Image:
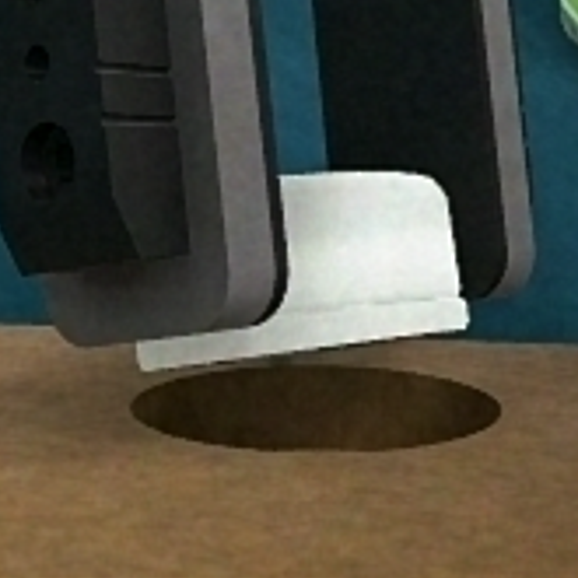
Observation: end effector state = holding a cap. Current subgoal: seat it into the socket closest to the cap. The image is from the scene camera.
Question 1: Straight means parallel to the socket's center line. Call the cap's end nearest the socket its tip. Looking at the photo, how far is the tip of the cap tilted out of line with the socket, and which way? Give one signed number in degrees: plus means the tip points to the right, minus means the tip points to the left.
10°
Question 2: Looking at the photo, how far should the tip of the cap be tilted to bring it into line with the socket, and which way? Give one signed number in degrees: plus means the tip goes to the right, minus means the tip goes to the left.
-10°
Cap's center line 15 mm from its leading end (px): (293, 203)
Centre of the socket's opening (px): (322, 403)
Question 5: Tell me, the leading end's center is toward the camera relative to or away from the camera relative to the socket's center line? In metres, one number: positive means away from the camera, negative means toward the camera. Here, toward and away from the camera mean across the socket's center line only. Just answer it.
-0.0024
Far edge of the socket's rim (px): (324, 365)
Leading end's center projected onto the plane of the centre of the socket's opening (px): (307, 409)
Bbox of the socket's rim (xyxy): [129, 365, 502, 452]
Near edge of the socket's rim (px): (320, 453)
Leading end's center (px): (311, 355)
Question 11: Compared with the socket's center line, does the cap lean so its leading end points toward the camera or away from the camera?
Toward
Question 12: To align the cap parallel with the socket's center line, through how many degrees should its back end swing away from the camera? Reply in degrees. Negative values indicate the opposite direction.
-11
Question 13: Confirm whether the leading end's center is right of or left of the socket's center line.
Left
